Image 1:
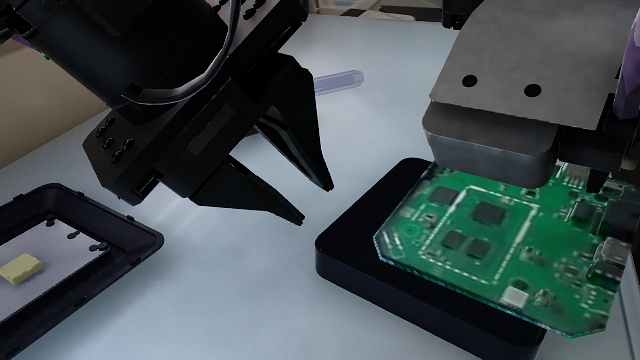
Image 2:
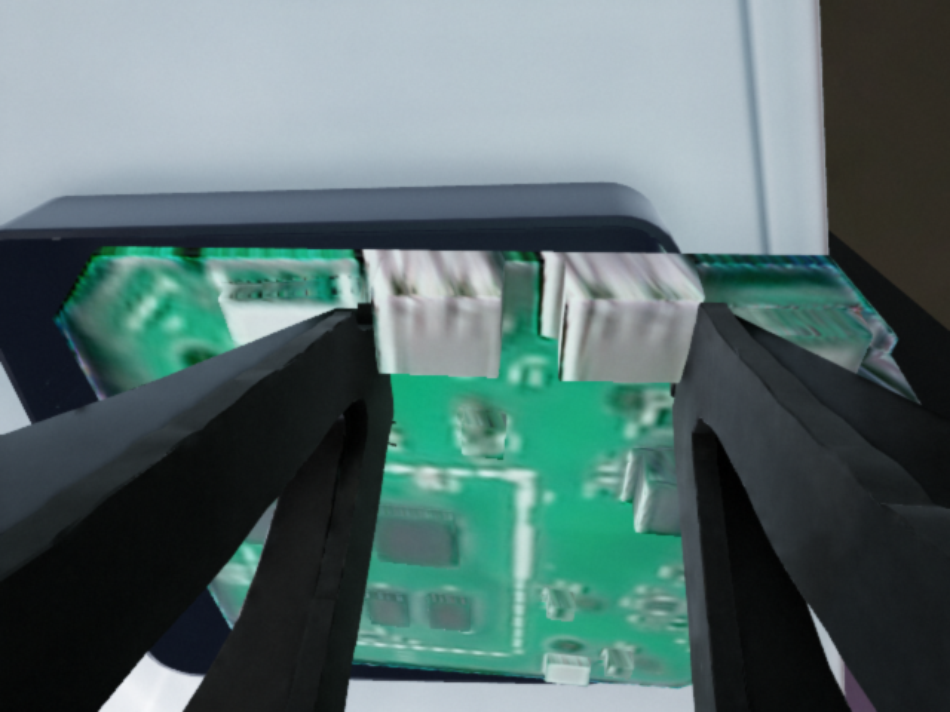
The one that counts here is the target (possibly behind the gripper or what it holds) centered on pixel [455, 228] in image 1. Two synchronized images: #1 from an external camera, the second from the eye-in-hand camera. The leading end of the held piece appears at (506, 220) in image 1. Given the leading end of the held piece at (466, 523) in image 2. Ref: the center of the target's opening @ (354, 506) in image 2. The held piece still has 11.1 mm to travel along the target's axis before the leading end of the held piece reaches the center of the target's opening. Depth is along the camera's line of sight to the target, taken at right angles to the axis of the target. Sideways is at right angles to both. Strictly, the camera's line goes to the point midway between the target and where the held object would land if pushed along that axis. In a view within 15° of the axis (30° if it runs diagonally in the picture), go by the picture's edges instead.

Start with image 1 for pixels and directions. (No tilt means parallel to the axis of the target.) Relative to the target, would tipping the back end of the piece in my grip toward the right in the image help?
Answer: Yes
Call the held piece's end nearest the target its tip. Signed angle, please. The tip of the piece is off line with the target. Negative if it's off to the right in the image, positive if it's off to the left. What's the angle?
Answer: -5°
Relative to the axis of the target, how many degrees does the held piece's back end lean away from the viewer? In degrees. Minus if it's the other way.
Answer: -8
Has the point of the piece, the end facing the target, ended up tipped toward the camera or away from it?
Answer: Away from it
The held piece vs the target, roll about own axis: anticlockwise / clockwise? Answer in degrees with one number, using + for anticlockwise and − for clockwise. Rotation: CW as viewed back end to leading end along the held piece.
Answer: 0
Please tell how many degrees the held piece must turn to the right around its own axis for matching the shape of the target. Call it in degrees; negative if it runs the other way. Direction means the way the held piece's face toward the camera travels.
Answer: 0
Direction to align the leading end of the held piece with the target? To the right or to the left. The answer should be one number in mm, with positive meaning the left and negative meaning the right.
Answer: 23
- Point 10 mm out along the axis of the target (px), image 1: (458, 213)
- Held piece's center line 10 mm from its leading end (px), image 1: (508, 205)
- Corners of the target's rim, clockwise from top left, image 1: (309, 246), (408, 155), (588, 213), (533, 353)
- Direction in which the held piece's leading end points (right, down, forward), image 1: [0.14, 0.77, 0.62]
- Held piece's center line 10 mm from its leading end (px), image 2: (459, 578)
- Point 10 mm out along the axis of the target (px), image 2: (342, 547)
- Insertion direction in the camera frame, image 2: [0.05, -0.52, 0.85]
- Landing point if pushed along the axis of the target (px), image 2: (470, 477)
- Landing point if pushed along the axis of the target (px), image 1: (501, 237)
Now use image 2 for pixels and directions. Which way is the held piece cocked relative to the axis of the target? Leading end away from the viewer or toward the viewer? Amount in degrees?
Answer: Toward, 9 degrees
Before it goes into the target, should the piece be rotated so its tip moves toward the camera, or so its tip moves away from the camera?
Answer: It should be rotated so its tip moves away from the camera.
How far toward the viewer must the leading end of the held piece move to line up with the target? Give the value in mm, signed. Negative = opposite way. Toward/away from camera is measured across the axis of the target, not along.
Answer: -12
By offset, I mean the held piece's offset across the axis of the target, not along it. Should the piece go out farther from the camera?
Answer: Yes
